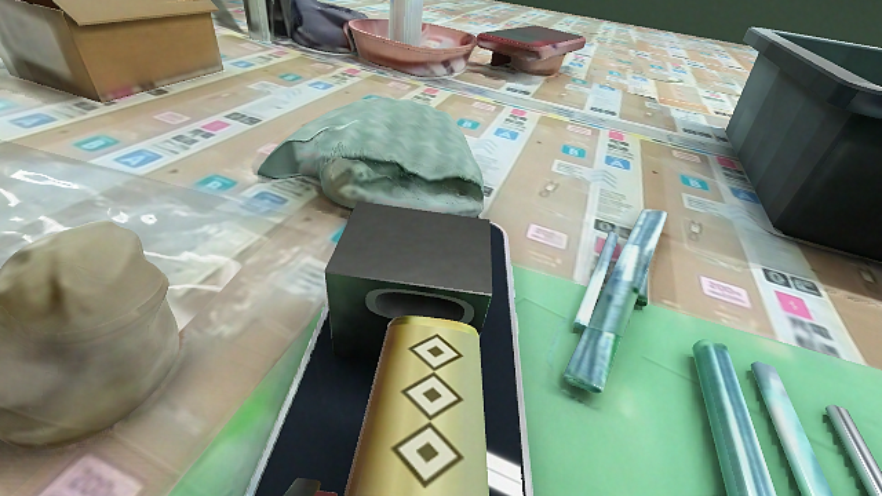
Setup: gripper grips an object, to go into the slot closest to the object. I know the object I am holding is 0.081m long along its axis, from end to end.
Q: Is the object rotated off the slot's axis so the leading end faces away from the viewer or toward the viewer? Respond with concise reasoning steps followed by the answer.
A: If it were straight, the object would be seen about 51° from end-on
It's seen about 40° from end-on
Its rear end leans 51 - 40 = 11° toward the viewer, so its leading end points away from the viewer
Answer: away

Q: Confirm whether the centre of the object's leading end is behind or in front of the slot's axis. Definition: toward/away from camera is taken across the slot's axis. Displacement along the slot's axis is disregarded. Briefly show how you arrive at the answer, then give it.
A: Leading end at [433, 328], slot at [419, 308]
Gap along the axis ≈ 12.1 mm
Pushed straight in, it lands at [437, 296]
Its miss has a component of 14.0 px toward the viewer
Scale that way ≈ 2.32 px/mm
Offset = 14.0 / 2.32 = 6.0 mm
Answer: in front

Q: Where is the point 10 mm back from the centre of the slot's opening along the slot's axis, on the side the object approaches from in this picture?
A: [415, 334]

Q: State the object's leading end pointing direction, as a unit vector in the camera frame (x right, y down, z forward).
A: [0.05, -0.47, 0.88]
